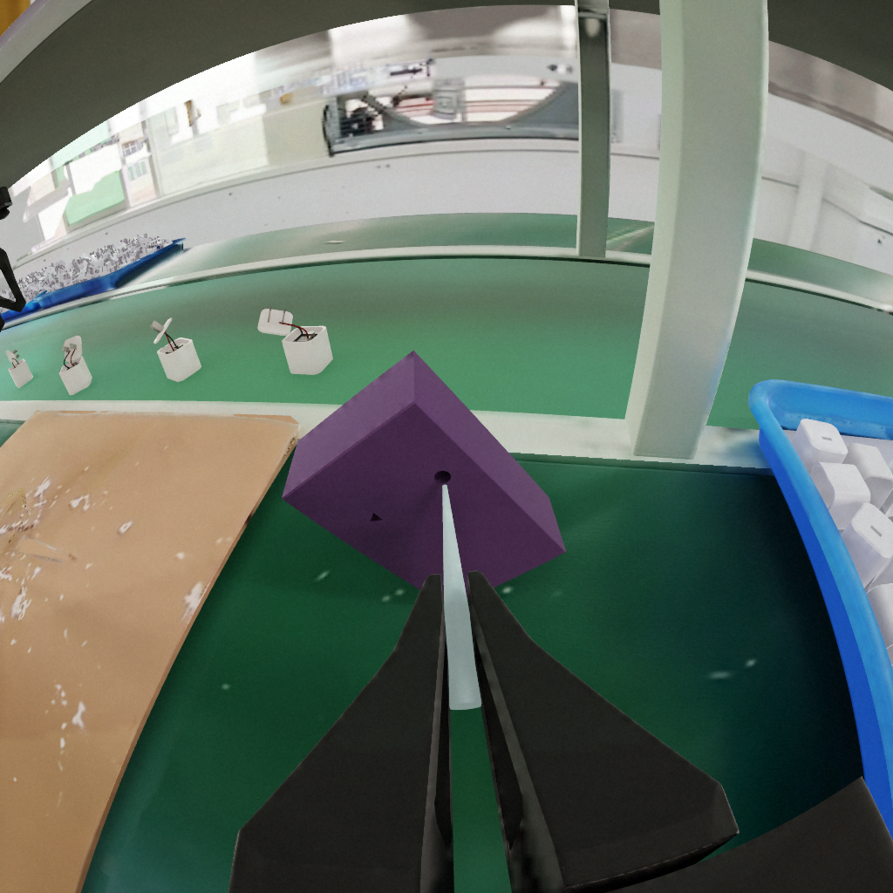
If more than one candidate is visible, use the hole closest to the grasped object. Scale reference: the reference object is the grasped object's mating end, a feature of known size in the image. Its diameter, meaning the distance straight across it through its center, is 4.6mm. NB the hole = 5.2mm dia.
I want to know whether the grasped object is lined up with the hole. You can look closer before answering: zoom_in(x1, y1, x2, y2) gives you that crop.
zoom_in(370, 450, 510, 590)
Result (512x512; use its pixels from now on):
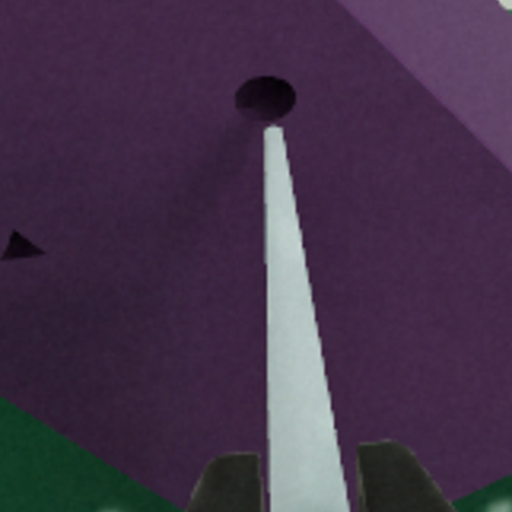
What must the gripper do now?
Swing the grasped object's tail end 7° nearer to the camera, pivoting on its leading end. Then guide it straight in.
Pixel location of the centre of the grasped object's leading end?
(273, 131)
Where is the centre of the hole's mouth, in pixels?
(265, 99)
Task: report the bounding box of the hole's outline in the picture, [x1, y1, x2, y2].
[233, 76, 296, 121]
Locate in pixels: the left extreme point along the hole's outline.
(234, 102)
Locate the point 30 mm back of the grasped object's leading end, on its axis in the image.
(303, 454)
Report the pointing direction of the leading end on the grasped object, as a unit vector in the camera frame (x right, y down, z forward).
[-0.07, -0.71, 0.70]
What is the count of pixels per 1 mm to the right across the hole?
11.9
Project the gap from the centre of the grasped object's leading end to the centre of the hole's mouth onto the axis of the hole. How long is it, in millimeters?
3.5 mm
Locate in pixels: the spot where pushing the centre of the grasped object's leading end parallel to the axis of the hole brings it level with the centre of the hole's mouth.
(270, 102)
